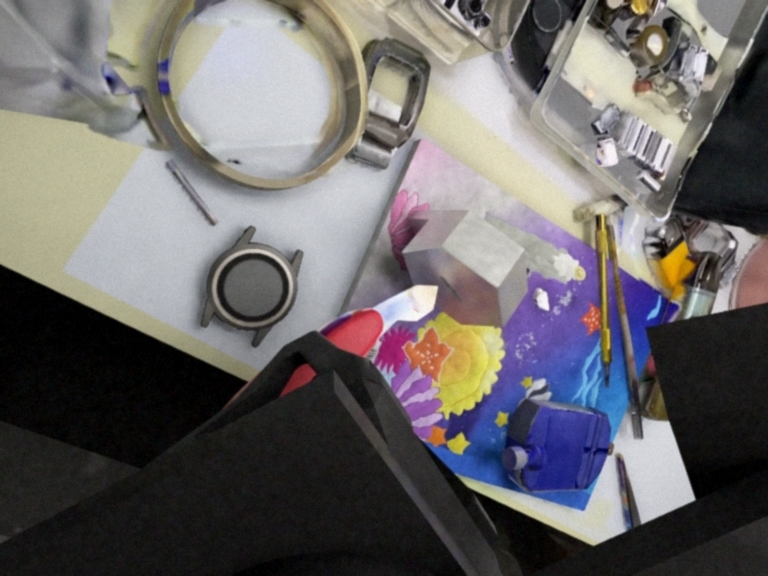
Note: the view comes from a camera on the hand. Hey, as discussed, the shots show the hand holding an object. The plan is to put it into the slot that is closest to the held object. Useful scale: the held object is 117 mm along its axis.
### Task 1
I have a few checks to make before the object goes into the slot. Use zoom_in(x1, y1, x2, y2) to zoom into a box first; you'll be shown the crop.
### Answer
zoom_in(340, 210, 490, 360)
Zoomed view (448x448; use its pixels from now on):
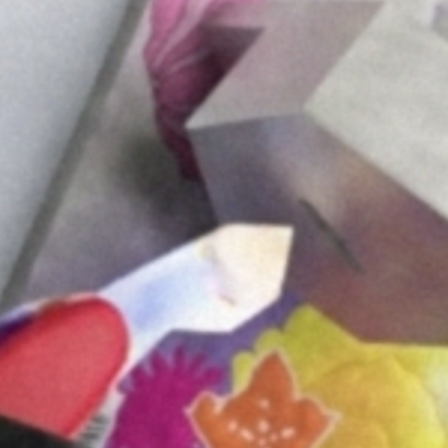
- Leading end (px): (292, 228)
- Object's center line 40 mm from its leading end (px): (84, 390)
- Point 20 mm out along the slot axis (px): (257, 339)
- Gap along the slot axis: 2.3 mm
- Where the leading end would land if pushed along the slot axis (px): (300, 216)
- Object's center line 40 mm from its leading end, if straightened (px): (129, 439)
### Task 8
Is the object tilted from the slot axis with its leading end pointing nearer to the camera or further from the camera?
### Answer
Further
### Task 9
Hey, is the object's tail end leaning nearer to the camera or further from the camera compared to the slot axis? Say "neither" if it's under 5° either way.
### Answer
neither
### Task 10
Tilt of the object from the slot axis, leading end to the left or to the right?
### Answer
Right
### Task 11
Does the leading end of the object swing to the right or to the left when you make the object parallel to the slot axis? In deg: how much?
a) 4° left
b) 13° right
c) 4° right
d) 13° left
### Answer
d
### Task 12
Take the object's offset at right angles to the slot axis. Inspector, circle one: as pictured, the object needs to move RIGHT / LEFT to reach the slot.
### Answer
Right
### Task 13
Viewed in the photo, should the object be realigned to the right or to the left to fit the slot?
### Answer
Right
